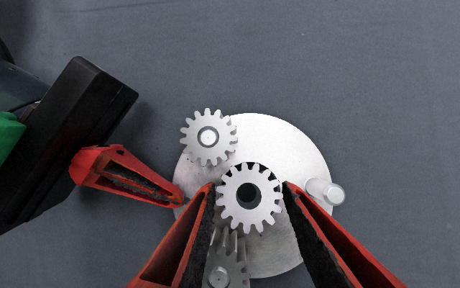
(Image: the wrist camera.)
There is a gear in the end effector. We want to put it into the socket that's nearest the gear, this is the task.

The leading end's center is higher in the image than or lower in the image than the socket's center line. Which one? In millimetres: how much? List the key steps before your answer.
Leading end at (246, 192), socket at (249, 192)
Gap along the axis ≈ 8.4 mm
Pushed straight in, it lands at (246, 189)
Its miss has a component of 2.3 px toward the top of the picture
Scale that way ≈ 1.2 px/mm
Offset = 2.3 / 1.2 = 1.9 mm
Final answer: Higher, 1.9 mm
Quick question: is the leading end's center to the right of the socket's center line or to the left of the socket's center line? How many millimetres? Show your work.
Leading end at (246, 192), socket at (249, 192)
Gap along the axis ≈ 8.4 mm
Pushed straight in, it lands at (246, 189)
Its miss has a component of 3.7 px to the left
Scale that way ≈ 1.18 px/mm
Offset = 3.7 / 1.18 = 3.1 mm
Final answer: Left, 3.1 mm
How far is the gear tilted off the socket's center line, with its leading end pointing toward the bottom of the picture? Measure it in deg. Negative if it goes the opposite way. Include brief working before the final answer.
Leading end at (246, 192)
20 mm back along its center line: (248, 194)
If it were straight, that would be at (248, 200)
The difference has a component of 5.7 px toward the top of the picture
At about 1.58 px/mm, that's 5.7 / 1.58 = 3.6 mm
Its back end leans asin(3.6 / 20) = 10° that way, so its leading end points toward the bottom of the picture
Final answer: 10
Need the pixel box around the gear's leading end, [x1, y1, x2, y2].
[220, 165, 274, 221]
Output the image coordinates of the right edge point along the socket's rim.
(280, 192)
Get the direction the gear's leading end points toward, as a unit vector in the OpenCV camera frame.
[0.07, 0.26, 0.96]
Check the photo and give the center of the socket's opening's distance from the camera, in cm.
12.6 cm
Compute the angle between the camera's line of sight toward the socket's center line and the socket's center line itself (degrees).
15 degrees
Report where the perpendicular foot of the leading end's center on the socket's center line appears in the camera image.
(250, 194)
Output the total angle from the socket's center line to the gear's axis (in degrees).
10 degrees
